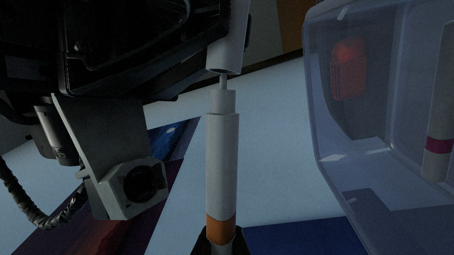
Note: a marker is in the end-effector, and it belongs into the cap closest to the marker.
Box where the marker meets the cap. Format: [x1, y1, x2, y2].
[160, 60, 280, 180]
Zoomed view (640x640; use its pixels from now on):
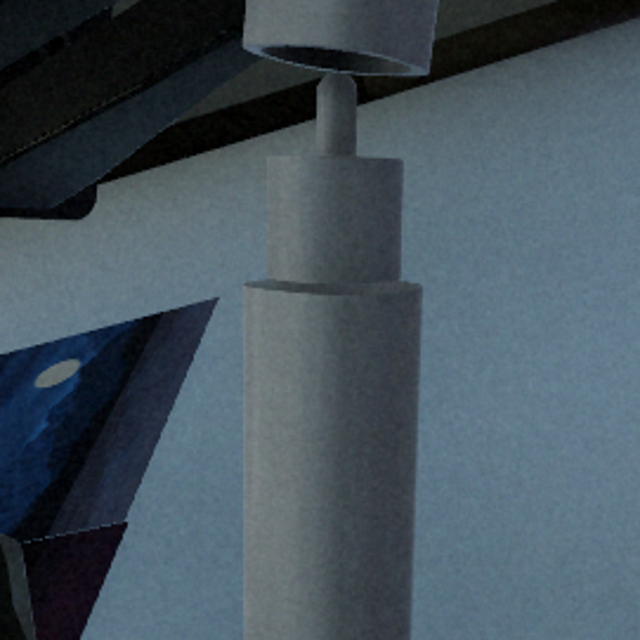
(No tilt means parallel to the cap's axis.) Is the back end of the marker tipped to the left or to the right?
right
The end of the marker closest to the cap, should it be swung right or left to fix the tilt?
It should be swung right.
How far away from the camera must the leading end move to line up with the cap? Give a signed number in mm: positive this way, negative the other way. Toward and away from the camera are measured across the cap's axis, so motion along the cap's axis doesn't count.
0.4
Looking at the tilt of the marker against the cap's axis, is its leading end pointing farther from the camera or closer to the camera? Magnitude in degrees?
0.8 degrees farther
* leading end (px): [337, 71]
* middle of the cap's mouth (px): [336, 60]
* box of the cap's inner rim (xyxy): [261, 45, 411, 74]
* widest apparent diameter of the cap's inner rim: 151 px
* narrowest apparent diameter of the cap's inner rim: 20 px
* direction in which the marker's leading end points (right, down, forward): [0.02, -0.98, -0.19]
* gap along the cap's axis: 0.8 mm
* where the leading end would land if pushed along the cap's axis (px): [338, 60]
